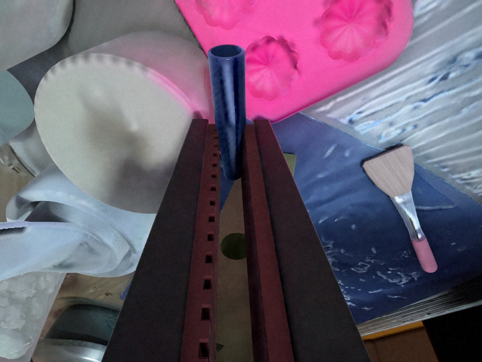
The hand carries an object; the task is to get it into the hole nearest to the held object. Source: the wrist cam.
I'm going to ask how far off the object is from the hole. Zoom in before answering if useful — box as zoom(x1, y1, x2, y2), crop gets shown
zoom(90, 40, 360, 310)
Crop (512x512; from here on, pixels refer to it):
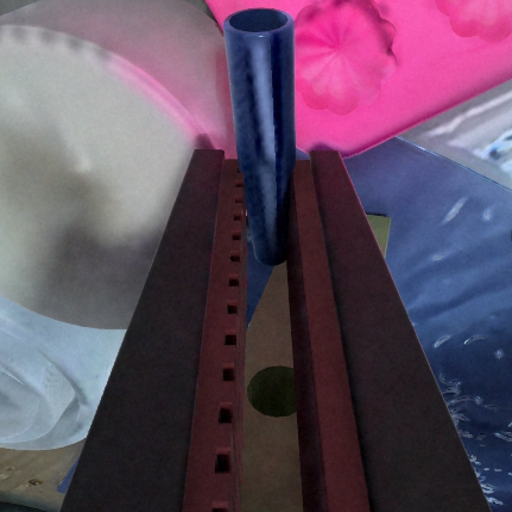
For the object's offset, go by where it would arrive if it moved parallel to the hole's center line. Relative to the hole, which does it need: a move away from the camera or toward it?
toward
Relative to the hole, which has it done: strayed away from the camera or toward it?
away
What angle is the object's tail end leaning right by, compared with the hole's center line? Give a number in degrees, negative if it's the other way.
-1
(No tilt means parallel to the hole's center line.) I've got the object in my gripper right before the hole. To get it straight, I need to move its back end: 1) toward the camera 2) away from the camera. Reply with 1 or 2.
2
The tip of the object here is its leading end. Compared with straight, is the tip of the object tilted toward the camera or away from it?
The tip is tilted 8° away from the camera.
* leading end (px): (272, 256)
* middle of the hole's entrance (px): (278, 390)
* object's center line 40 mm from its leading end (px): (258, 21)
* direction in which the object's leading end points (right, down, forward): [0.02, 0.68, 0.73]
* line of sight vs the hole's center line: 37°
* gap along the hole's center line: 32 mm
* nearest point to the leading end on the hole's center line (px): (275, 272)
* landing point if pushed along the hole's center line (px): (275, 373)
